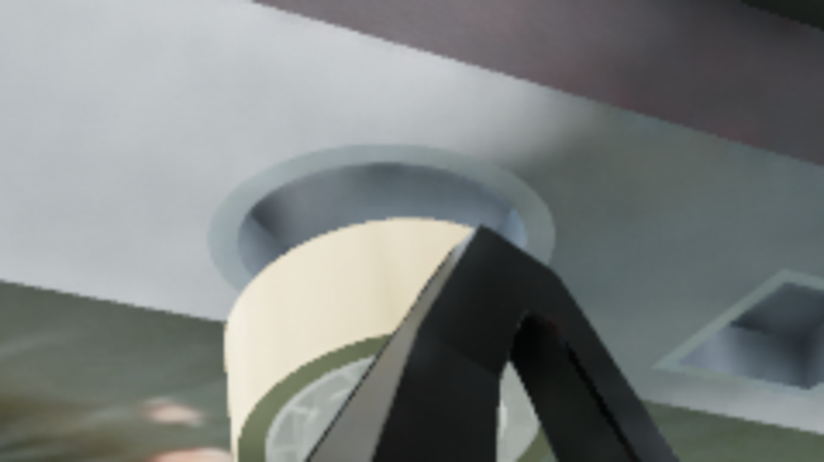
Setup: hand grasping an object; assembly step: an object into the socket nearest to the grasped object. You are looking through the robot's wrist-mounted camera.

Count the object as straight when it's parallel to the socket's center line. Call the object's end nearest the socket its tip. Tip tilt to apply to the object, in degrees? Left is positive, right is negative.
-8°
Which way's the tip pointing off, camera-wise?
Away from the camera.
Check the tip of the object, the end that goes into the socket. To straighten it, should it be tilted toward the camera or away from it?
Toward the camera
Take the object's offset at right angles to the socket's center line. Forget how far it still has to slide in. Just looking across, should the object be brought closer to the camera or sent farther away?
farther away
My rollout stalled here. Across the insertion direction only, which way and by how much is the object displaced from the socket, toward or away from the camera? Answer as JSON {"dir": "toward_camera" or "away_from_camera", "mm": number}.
{"dir": "toward_camera", "mm": 9.7}
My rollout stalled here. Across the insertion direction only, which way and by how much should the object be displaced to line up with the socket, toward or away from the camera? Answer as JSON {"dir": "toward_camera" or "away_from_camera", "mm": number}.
{"dir": "away_from_camera", "mm": 9.7}
